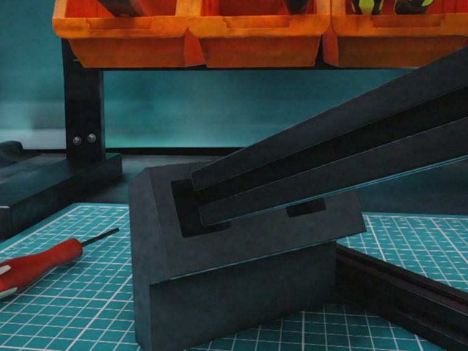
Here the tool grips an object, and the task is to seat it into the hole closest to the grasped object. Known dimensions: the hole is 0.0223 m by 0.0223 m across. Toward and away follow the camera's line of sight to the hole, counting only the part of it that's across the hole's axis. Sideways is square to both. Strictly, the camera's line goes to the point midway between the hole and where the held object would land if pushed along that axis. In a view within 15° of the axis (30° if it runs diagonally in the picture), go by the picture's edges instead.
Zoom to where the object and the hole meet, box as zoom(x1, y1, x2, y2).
zoom(120, 70, 360, 310)
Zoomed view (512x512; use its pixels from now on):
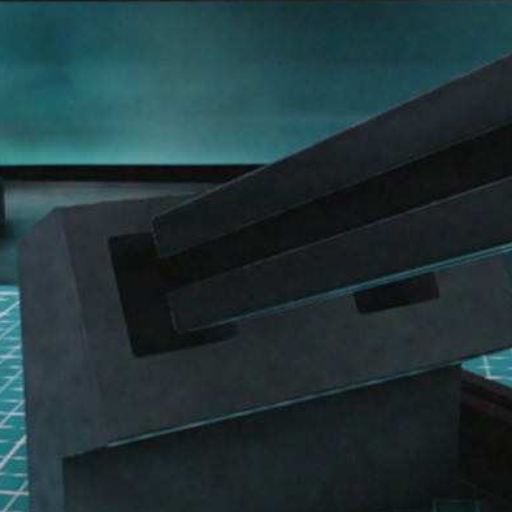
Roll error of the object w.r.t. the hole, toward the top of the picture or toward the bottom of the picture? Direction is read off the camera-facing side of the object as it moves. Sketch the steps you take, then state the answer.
Across its leading end, its midline runs from (199, 209) to (225, 323)
Matched to the hole, that would run from (200, 209) to (223, 323)
So it's rolled about 2° toward the bottom of the picture
Final answer: down
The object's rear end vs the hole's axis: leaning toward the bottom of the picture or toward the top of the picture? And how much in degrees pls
down, 5°
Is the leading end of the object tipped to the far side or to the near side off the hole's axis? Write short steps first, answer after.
If it were straight, the object would be seen about 32° from end-on
It's seen about 35° from end-on
Its rear end leans 35 - 32 = 3° to the far side, so its leading end points to the near side
Final answer: near side
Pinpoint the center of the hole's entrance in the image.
(174, 288)
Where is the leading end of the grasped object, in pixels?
(212, 266)
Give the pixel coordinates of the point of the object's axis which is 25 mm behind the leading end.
(300, 235)
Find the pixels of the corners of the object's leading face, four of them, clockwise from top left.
(149, 216), (245, 203), (271, 313), (176, 334)
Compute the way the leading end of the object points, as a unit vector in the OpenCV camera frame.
[-0.56, 0.22, 0.80]
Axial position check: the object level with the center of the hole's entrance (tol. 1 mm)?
no
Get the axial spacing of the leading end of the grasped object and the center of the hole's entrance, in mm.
15.1 mm
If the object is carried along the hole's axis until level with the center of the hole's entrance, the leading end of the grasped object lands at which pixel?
(173, 287)
